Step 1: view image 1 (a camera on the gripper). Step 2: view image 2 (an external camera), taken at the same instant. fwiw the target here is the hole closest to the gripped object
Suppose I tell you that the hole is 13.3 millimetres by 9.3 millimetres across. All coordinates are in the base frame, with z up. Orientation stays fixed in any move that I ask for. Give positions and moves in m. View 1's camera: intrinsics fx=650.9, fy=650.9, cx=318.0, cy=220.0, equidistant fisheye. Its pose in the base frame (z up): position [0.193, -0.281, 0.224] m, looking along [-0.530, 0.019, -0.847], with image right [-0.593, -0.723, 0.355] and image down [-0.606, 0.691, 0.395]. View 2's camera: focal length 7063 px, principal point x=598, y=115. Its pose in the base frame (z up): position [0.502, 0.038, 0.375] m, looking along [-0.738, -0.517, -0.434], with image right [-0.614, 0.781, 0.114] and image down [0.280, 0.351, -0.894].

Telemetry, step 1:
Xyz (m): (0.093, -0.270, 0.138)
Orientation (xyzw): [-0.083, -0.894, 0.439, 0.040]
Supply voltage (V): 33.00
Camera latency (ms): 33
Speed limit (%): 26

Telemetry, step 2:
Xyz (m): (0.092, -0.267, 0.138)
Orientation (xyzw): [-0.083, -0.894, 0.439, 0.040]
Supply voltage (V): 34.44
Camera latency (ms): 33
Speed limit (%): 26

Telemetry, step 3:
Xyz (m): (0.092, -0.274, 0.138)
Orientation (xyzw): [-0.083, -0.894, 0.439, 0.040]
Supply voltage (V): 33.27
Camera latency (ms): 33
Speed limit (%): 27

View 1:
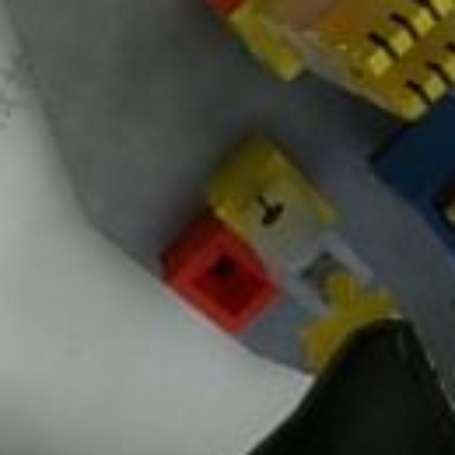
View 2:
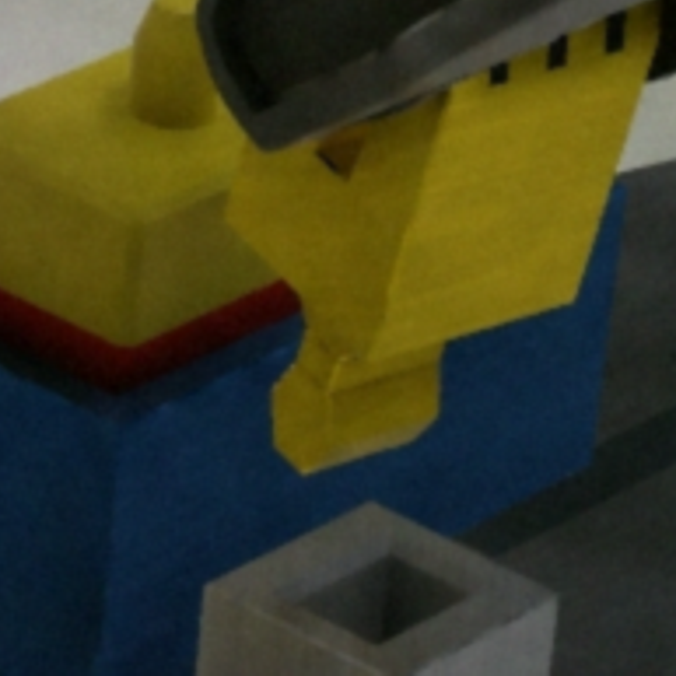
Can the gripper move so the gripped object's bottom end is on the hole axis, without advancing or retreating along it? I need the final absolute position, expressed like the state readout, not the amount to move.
(0.087, -0.272, 0.138)
